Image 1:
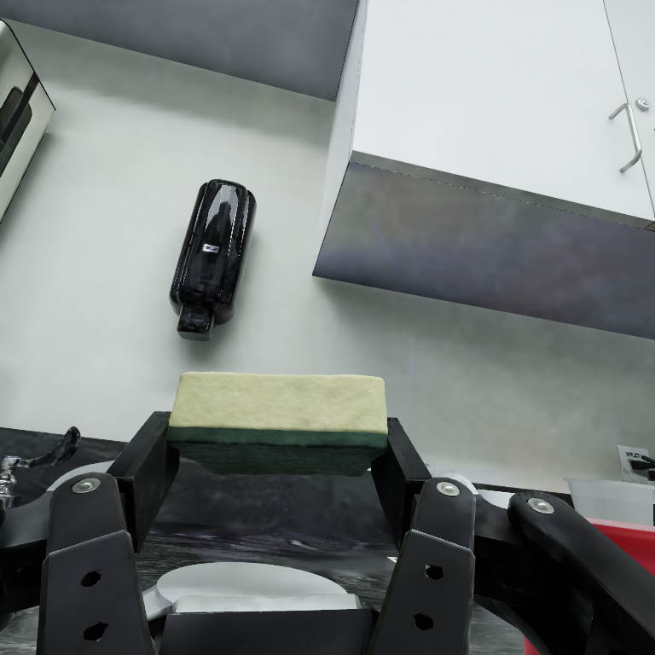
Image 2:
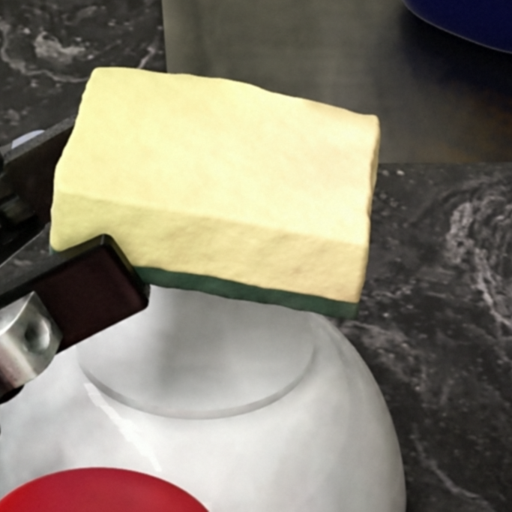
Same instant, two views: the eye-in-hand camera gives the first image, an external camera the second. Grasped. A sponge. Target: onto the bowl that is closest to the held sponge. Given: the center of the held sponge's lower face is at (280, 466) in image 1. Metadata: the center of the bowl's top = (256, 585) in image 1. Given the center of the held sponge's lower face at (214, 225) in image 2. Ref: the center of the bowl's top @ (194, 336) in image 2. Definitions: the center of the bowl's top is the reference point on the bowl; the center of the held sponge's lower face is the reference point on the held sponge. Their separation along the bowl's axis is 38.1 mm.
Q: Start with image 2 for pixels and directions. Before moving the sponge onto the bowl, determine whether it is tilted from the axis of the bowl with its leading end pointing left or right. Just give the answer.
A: Left
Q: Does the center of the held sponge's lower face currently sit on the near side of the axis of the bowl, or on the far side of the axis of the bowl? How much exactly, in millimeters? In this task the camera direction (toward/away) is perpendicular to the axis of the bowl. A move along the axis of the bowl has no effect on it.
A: 2.6 mm to the near side
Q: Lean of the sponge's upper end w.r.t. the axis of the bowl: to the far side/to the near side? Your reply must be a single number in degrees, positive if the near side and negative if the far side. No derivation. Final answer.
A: -4
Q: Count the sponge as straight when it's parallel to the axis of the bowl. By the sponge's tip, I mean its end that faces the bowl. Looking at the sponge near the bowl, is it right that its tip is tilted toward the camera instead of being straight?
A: Yes
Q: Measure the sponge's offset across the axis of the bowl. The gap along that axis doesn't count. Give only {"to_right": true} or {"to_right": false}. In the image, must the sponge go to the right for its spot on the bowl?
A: {"to_right": false}
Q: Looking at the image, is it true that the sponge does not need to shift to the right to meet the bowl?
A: Yes
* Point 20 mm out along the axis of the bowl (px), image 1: (265, 519)
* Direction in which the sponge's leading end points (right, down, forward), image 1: [-0.02, 0.89, -0.45]
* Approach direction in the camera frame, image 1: [-0.11, 0.93, -0.35]
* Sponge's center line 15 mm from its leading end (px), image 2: (222, 175)
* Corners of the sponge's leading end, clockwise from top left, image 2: (83, 131), (372, 182), (355, 326), (43, 271)
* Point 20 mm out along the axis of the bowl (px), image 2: (195, 275)
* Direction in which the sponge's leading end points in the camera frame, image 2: [-0.13, 0.84, 0.52]
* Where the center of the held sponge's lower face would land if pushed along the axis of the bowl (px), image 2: (210, 342)
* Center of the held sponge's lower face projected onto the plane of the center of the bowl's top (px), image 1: (264, 582)
